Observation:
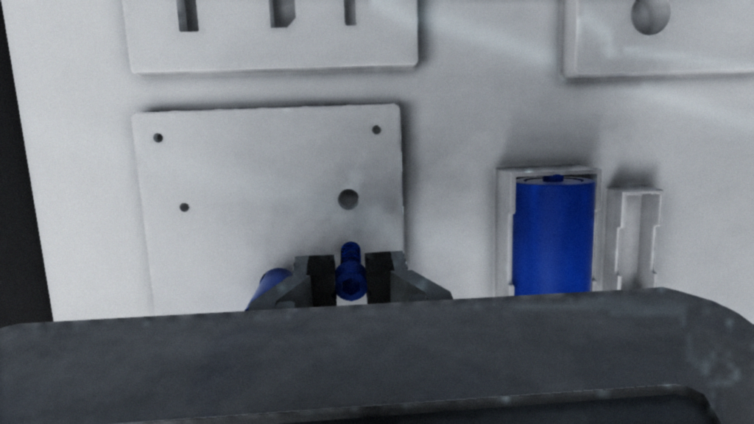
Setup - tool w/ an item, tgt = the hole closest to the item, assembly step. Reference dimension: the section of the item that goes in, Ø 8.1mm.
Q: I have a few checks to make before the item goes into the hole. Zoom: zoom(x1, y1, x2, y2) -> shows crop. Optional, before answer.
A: zoom(260, 180, 440, 360)
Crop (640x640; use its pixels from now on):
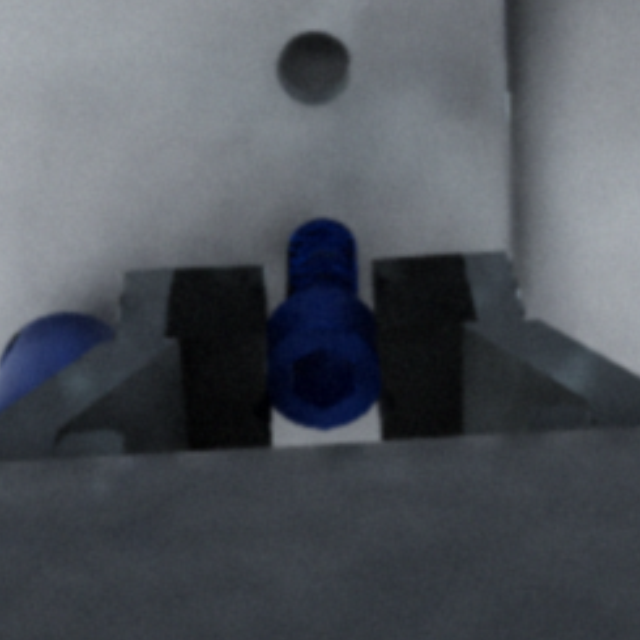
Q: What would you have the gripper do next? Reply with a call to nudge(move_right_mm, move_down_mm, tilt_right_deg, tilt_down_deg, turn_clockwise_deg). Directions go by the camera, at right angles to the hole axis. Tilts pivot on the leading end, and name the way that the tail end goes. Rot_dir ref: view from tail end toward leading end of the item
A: nudge(-0.6, -19.8, 0, -14, 0)
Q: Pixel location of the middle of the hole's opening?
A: (314, 68)
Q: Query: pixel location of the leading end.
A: (321, 246)
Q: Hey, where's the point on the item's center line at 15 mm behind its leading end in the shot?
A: (322, 312)
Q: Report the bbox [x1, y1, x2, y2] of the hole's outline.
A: [277, 31, 351, 104]
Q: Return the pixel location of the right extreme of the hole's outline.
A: (351, 68)
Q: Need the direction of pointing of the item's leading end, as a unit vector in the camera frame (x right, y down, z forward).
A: [-0.06, -0.41, 0.91]
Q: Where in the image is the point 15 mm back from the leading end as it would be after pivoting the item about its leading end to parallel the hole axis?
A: (322, 280)
